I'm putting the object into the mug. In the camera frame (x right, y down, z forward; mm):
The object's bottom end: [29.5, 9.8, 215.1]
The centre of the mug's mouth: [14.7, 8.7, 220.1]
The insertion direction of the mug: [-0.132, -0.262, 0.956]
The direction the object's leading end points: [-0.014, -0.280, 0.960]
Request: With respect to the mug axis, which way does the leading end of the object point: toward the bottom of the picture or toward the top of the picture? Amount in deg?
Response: 1° up
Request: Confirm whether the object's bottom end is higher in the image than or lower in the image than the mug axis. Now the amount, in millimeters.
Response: 0.4 mm higher
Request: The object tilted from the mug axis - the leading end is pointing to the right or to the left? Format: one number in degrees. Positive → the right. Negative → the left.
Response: 7
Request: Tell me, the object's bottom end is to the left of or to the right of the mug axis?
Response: right
